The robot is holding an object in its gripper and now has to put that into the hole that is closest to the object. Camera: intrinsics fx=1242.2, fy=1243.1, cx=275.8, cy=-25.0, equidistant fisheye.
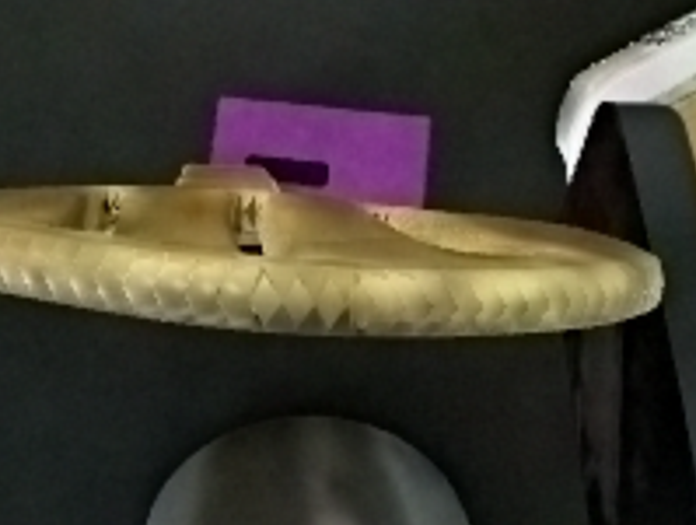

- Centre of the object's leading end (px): [224, 175]
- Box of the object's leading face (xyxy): [184, 163, 263, 187]
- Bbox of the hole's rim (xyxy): [242, 154, 330, 189]
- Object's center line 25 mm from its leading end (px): [226, 177]
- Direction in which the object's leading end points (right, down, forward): [-0.06, 0.14, 0.99]
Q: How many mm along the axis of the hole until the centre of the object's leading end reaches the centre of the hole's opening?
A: Hard to tell from nearly end-on: probably 0 to 26 mm. A side view would settle it.
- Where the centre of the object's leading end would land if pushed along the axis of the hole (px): [225, 180]
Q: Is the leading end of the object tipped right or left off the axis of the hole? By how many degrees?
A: Left, 5°
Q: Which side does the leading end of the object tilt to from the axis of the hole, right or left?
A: Left
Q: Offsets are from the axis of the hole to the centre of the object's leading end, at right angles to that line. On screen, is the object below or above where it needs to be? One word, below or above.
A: below
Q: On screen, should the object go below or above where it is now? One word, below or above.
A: above
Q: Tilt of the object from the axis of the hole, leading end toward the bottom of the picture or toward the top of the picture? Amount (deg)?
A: Up, 16°
